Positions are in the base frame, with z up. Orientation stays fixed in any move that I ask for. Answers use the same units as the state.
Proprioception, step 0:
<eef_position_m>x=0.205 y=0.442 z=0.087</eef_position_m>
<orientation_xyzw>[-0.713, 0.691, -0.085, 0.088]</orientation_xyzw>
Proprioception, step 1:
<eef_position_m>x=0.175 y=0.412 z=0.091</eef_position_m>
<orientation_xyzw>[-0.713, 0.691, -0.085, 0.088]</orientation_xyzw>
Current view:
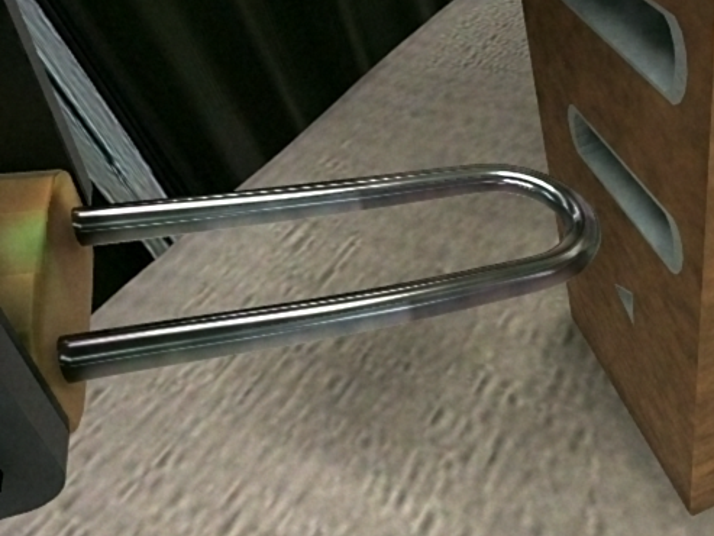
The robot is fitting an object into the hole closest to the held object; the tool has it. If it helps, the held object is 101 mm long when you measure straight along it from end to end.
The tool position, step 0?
x=0.205 y=0.442 z=0.087
